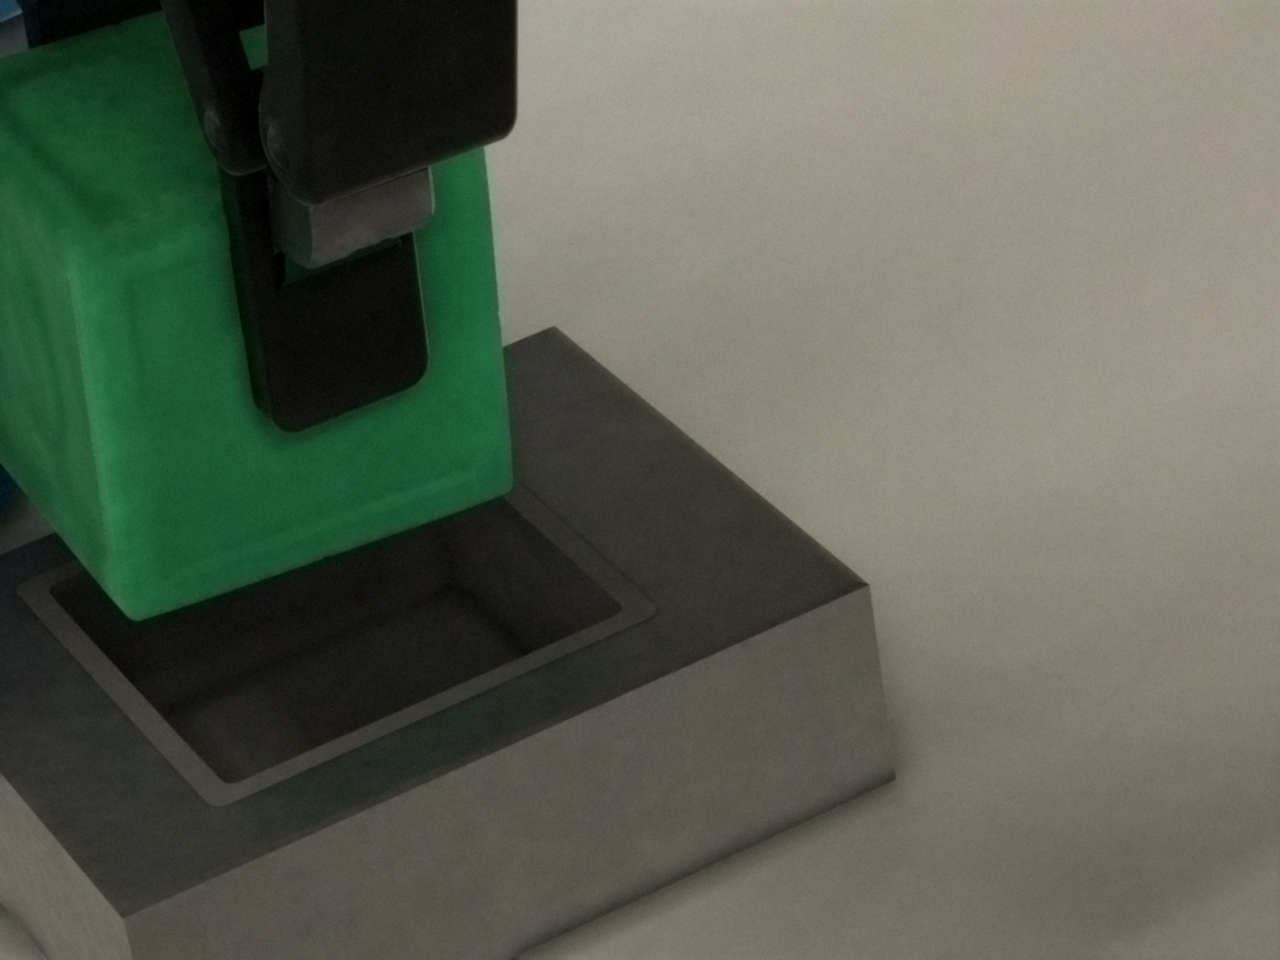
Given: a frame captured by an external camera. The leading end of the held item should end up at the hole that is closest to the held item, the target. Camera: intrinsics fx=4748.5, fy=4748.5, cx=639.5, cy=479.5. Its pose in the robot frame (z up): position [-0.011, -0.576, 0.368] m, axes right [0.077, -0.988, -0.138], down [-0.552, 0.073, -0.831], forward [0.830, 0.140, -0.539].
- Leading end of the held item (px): (242, 466)
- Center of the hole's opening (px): (331, 598)
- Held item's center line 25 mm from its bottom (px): (219, 301)
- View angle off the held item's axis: 57.7 deg
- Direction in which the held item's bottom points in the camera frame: [0.07, 0.84, 0.54]
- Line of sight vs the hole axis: 56.6 deg
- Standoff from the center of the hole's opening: 13 mm
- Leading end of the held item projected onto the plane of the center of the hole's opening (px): (259, 547)
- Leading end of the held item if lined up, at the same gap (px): (313, 515)

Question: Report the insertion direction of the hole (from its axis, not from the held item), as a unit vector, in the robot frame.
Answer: [0.00, 0.00, -1.00]

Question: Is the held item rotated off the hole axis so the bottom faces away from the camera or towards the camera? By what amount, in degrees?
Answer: 0.8 deg away

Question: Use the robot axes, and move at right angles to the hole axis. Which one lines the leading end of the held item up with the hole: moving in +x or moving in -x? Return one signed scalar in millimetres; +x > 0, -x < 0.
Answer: -13

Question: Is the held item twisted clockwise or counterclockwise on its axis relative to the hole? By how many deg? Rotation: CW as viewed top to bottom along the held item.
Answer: 1.7 deg clockwise

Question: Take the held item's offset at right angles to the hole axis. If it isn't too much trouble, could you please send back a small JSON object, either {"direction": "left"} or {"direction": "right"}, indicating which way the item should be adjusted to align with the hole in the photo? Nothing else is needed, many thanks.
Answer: {"direction": "right"}

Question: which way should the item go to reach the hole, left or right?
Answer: right

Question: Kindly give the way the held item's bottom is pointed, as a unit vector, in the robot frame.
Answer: [0.00, 0.07, -1.00]

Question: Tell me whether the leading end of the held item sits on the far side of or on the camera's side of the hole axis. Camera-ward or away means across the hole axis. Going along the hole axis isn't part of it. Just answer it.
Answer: Far side

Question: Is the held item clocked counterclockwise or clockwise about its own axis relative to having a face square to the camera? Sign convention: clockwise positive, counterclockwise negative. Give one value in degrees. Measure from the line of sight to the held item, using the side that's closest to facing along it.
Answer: -19.8

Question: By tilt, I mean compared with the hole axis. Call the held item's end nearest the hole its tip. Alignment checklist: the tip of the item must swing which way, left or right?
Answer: right

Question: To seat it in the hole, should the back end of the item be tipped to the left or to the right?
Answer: left
